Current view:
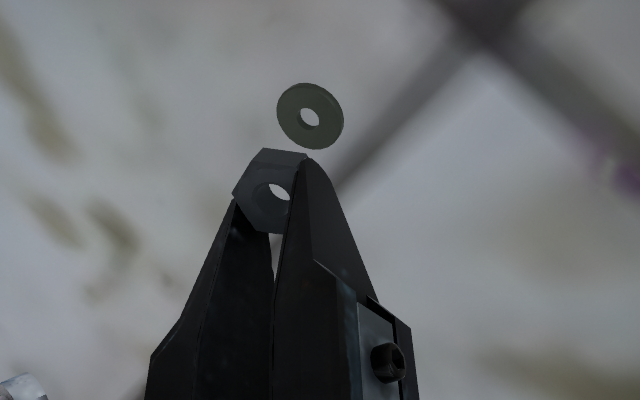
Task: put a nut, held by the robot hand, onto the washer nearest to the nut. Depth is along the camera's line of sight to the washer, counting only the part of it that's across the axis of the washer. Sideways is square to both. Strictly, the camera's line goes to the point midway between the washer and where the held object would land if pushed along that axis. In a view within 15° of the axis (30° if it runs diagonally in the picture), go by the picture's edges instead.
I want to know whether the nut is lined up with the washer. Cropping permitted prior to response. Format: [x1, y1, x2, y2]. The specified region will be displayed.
[190, 60, 400, 270]
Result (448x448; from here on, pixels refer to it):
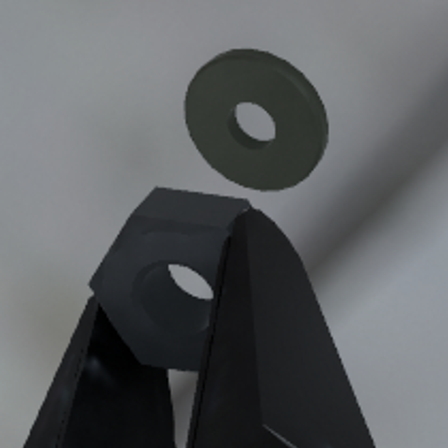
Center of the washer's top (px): [251, 126]
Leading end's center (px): [205, 263]
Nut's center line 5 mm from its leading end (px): [187, 287]
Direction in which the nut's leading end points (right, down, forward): [0.28, -0.46, 0.85]
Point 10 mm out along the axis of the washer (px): [211, 171]

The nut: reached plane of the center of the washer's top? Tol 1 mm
No
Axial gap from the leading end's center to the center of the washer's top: 22.0 mm
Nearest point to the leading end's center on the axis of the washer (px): [157, 233]
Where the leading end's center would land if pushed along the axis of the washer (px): [293, 152]

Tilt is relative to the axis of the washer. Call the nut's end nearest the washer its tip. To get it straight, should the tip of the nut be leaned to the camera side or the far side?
Lean it 10° to the camera side.

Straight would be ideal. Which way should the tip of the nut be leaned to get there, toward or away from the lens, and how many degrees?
Toward the lens, 10°

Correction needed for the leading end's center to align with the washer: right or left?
Left

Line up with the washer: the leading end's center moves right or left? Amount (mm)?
Left, 5.2 mm
